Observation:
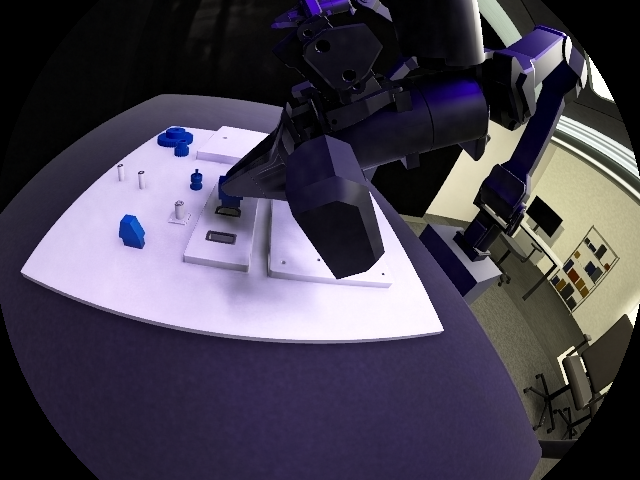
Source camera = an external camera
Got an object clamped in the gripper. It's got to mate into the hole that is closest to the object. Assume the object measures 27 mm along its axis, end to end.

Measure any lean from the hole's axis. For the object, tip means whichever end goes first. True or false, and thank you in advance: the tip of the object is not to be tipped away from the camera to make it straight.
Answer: True
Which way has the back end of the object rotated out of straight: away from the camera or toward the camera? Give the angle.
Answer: Toward the camera, 9°
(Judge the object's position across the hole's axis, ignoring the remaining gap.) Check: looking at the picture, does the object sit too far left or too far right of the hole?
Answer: Too far right
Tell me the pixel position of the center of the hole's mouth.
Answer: (228, 210)
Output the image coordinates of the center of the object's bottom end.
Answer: (231, 204)
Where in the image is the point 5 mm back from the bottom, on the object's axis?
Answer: (231, 199)
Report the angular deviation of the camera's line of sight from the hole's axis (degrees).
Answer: 55 degrees
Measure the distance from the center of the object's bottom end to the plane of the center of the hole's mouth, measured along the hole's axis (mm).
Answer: 8 mm
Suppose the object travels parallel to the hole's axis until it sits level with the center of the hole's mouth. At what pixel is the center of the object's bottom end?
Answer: (230, 211)
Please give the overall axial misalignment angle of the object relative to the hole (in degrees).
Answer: 10 degrees
